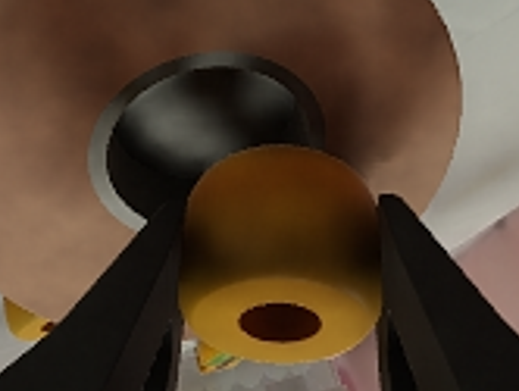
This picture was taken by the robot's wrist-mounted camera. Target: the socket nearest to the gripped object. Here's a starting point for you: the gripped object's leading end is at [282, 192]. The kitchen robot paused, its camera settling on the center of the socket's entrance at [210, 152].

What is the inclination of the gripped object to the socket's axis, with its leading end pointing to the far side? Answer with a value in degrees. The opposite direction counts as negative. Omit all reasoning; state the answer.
-12
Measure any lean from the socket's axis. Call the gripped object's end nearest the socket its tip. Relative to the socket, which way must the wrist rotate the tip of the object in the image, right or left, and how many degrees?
Left, 13 degrees
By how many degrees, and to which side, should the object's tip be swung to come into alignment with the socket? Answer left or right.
13 degrees, left
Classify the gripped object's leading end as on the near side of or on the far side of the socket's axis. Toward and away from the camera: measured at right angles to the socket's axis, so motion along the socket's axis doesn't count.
far side
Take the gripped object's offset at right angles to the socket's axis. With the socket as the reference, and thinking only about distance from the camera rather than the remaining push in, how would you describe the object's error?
Further from the camera than the target
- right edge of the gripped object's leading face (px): [369, 189]
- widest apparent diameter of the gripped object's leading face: 172 px
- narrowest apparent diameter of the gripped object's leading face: 100 px
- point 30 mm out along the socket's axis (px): [235, 343]
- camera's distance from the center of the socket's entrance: 11.5 cm
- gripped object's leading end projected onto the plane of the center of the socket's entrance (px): [278, 175]
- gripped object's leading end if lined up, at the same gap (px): [212, 168]
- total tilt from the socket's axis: 17°
